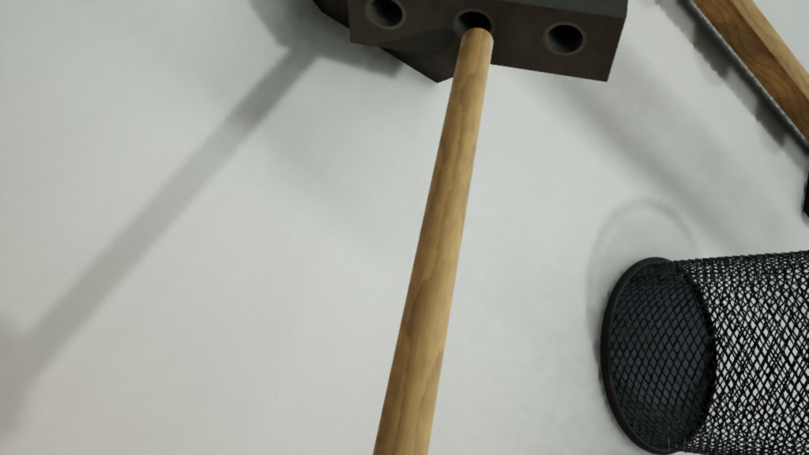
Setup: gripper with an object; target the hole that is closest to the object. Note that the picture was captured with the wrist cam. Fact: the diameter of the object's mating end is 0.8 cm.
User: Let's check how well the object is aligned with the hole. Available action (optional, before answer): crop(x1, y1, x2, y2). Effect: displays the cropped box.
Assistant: crop(430, 0, 560, 130)
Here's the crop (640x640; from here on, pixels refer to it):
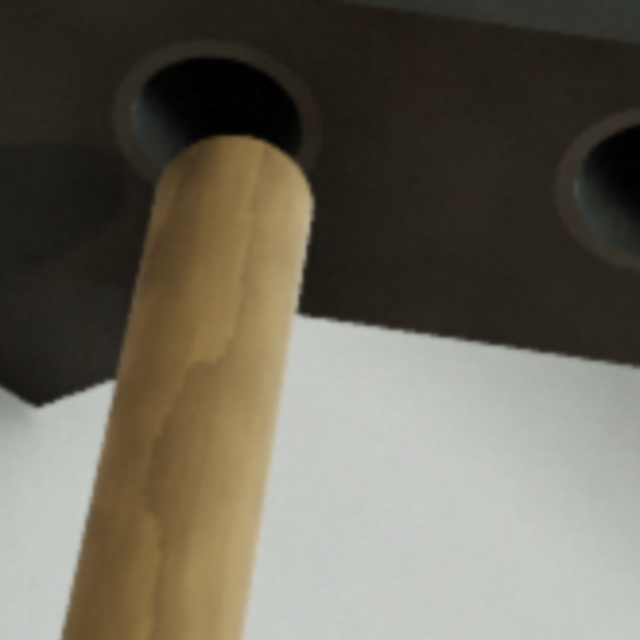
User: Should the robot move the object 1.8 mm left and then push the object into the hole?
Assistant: No. Tilt the object's rear end 10° to the far side, pivoting on its leading end. Then make that move, and slide it straight in.
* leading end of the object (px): [235, 193]
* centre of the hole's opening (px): [217, 126]
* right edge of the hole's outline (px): [300, 146]
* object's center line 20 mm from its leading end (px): [194, 413]
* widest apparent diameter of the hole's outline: 171 px
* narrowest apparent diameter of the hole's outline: 134 px
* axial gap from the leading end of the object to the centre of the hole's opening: 4.8 mm
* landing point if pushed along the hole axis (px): [250, 132]
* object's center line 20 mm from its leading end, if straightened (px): [169, 466]
